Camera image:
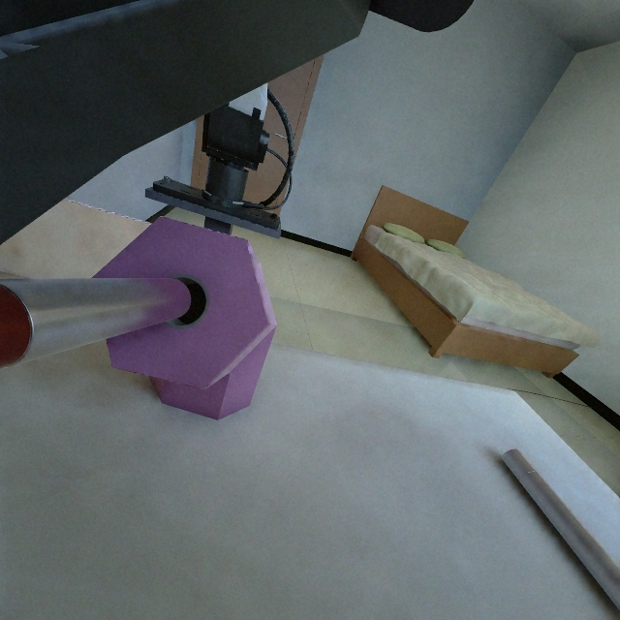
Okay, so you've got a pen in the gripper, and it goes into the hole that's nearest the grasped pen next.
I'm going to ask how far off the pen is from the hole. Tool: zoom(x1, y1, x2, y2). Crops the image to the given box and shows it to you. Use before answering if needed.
zoom(30, 180, 270, 420)
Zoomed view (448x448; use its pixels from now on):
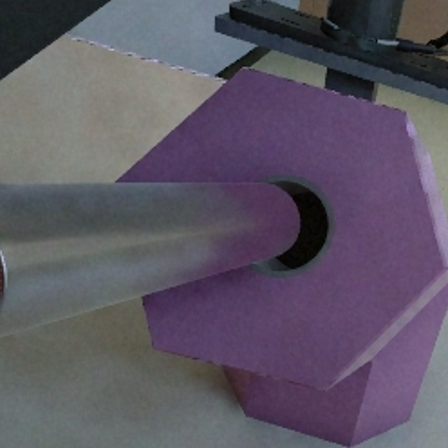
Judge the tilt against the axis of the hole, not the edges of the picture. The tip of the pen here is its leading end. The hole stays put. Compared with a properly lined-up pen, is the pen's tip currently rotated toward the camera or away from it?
The tip is rotated 2° toward the camera.
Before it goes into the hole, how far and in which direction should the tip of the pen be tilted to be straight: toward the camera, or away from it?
2° away from the camera
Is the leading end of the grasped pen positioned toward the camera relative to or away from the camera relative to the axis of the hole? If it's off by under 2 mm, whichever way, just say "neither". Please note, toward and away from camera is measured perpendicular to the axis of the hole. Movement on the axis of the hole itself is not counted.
neither
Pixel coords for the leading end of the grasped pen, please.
(265, 220)
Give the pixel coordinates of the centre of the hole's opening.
(282, 225)
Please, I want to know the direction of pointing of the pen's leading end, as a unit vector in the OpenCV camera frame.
[0.02, -0.13, 0.99]
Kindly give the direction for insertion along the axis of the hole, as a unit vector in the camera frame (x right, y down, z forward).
[-0.06, 0.07, 1.00]
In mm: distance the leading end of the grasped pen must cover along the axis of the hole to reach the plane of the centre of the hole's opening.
5.1 mm
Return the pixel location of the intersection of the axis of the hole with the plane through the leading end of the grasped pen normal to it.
(267, 222)
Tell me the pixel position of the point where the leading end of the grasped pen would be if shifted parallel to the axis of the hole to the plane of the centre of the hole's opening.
(280, 223)
